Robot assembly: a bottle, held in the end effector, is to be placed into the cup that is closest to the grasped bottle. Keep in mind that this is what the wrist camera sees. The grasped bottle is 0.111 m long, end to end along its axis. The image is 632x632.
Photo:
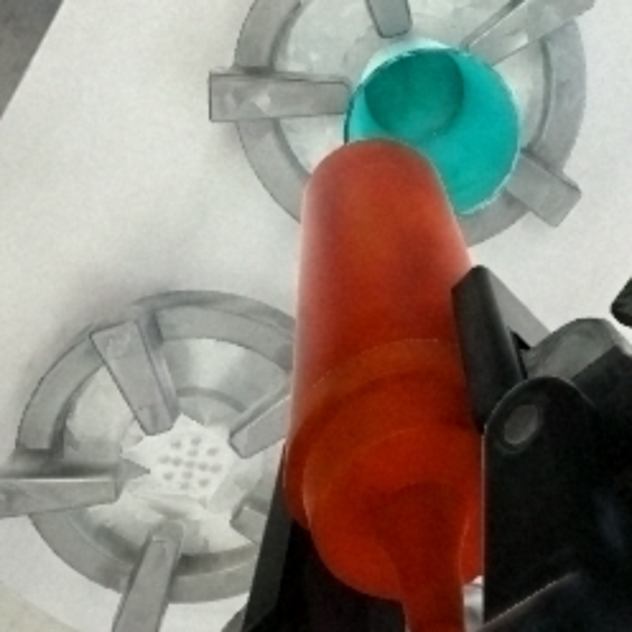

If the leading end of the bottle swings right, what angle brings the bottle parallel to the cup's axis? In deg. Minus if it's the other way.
1
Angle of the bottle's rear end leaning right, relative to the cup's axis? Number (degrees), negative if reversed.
1
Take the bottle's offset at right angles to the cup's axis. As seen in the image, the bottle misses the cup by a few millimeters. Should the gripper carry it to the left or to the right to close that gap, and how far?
To the right, 19 mm
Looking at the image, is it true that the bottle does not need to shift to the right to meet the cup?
No
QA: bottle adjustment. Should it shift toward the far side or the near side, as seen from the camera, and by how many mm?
Near side, 10 mm
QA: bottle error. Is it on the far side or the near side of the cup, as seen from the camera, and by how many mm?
Far side, 10 mm
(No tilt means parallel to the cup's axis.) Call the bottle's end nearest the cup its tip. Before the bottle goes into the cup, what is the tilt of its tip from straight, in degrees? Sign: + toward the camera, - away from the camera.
+4°
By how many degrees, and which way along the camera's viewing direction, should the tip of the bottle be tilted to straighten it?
4° away from the camera
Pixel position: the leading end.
(374, 203)
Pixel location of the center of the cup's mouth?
(433, 136)
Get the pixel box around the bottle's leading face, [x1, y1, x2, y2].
[303, 136, 444, 267]
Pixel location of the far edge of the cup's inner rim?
(450, 215)
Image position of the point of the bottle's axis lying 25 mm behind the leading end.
(379, 249)
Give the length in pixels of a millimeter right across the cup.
3.7
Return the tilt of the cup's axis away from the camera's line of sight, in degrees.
16
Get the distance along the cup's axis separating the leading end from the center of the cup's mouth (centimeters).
1.4
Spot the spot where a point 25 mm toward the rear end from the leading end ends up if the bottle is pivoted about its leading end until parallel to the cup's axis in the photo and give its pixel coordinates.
(377, 243)
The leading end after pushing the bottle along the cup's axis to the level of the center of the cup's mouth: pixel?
(373, 185)
